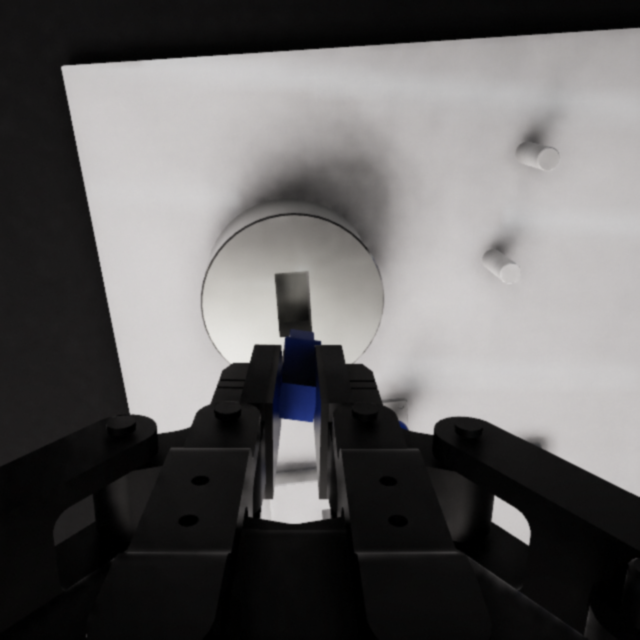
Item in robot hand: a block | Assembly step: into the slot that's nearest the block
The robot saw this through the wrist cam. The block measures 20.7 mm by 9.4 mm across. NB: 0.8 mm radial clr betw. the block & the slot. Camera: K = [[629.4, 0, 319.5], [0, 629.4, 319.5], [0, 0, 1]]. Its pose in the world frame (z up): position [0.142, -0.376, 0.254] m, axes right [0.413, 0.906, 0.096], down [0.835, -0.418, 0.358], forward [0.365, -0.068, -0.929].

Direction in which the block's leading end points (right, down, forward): [-0.04, -0.33, 0.94]
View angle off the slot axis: 20 deg
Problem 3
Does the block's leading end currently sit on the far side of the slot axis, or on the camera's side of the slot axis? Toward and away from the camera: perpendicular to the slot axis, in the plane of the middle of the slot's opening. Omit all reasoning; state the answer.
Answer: Far side
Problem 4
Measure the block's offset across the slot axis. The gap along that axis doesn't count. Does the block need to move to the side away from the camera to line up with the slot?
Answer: No
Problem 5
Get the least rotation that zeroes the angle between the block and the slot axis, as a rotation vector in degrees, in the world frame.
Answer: [-2, 3, 0]
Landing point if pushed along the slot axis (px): (290, 316)
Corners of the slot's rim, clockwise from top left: (274, 273), (308, 271), (312, 334), (279, 337)
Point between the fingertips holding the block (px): (297, 391)
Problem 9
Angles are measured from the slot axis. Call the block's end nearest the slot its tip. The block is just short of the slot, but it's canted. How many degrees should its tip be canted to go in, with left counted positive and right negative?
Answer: +3°
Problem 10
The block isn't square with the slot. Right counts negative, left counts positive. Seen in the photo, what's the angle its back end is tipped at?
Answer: 3°
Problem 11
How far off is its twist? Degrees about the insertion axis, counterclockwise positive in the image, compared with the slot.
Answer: -12
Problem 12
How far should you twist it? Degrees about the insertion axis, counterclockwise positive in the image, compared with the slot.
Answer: +12
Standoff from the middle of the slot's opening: 34.8 mm
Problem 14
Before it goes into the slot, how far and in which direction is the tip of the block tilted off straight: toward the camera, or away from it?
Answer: 2° away from the camera
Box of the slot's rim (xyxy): [274, 271, 312, 337]
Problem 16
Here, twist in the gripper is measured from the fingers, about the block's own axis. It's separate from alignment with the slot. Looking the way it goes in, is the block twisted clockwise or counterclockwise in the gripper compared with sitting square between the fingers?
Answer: It's twisted clockwise in the gripper.
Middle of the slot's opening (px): (293, 304)
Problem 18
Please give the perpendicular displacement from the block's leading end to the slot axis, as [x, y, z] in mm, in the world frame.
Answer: [-3.2, 2.6, 0.0]
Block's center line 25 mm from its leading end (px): (297, 400)
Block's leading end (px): (297, 360)
